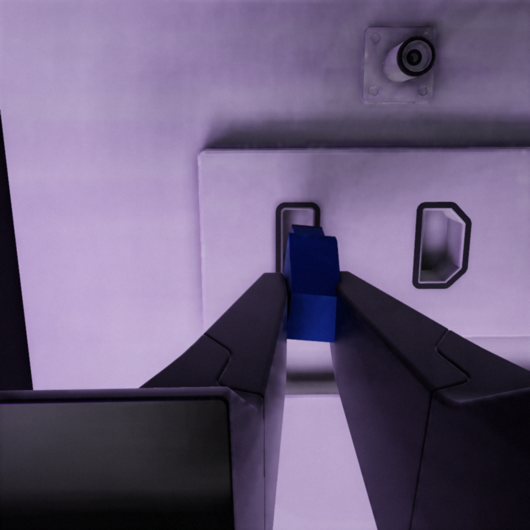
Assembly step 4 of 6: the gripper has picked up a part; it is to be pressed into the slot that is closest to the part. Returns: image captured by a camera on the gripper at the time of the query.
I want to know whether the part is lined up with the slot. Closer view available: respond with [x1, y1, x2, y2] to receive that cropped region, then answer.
[200, 150, 380, 330]
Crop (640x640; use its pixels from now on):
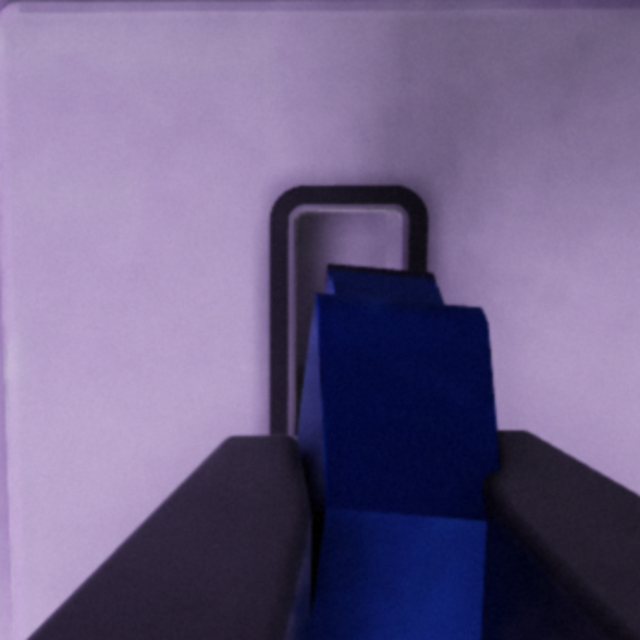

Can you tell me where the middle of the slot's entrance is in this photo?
[347, 346]

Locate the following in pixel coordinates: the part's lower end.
[361, 402]

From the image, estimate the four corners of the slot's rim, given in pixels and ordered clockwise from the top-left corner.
[295, 211], [402, 210], [398, 477], [294, 478]

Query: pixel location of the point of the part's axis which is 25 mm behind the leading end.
[402, 593]

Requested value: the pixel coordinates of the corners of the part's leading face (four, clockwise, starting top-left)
[327, 263], [434, 272], [394, 533], [293, 524]

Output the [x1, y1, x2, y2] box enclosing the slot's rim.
[294, 210, 402, 478]

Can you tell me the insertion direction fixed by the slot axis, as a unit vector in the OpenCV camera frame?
[-0.02, -0.24, 0.97]

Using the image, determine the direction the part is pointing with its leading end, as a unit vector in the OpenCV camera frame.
[-0.02, -0.40, 0.92]

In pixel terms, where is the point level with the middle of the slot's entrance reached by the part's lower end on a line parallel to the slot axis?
[344, 352]

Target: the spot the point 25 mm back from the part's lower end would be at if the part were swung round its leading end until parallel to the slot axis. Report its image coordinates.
[402, 517]

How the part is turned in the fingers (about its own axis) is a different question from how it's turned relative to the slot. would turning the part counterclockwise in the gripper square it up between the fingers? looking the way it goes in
yes

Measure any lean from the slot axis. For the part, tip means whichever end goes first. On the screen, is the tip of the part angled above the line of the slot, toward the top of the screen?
Yes

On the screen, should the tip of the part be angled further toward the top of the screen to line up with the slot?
No

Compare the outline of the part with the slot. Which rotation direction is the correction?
Counterclockwise
